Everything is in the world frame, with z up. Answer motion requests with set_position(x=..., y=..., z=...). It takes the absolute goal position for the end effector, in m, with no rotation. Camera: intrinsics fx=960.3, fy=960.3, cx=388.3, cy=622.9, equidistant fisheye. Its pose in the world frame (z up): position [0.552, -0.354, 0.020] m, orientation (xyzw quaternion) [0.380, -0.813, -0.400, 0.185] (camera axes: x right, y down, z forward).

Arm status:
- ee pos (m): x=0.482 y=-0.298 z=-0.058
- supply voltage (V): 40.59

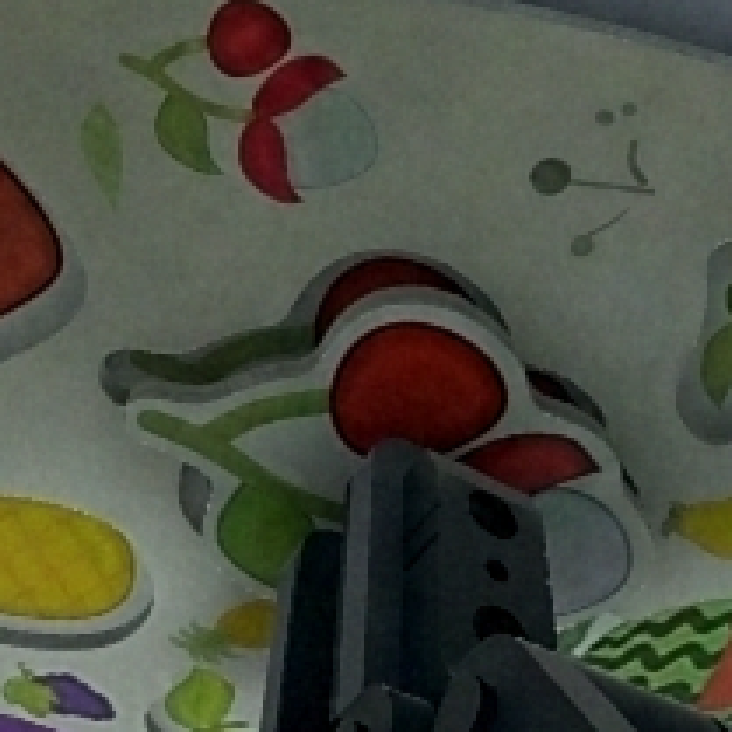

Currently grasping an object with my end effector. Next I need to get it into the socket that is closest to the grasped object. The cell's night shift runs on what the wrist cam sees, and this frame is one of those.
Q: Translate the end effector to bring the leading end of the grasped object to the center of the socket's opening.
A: set_position(x=0.486, y=-0.298, z=-0.059)
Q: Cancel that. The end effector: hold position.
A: set_position(x=0.482, y=-0.298, z=-0.058)
